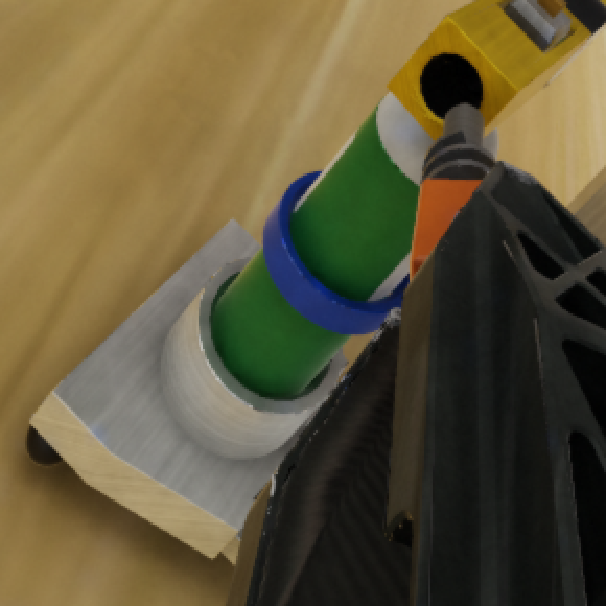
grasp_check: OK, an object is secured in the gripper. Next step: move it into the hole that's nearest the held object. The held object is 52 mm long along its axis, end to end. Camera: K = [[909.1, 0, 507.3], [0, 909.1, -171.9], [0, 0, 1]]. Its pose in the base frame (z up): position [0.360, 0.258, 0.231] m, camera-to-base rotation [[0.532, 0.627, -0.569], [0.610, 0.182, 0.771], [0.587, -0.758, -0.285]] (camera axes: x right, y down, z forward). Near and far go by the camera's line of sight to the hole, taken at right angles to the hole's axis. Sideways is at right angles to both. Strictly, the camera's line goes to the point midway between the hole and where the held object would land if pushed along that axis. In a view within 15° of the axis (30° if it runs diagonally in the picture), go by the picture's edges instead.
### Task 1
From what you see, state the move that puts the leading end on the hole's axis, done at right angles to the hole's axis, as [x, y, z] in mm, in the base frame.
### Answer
[-4.7, -1.6, -1.9]

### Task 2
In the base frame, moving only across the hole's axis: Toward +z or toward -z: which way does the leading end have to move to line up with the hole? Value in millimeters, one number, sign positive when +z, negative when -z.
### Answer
-2

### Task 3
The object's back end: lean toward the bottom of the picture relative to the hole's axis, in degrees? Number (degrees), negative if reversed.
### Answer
25

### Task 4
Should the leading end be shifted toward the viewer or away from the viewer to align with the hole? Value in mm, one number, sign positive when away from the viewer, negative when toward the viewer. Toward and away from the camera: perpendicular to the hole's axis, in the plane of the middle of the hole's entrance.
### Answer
3

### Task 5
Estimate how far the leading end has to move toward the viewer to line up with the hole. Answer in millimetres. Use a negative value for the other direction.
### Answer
-3

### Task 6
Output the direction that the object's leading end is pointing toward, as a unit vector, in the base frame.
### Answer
[-0.72, 0.69, -0.07]

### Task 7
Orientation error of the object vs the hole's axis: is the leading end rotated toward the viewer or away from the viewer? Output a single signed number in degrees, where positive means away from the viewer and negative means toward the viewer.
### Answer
11
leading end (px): [465, 108]
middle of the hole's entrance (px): [450, 88]
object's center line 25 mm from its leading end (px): [457, 202]
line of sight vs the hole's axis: 33 degrees
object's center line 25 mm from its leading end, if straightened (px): [391, 161]
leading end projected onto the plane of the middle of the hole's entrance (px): [475, 101]
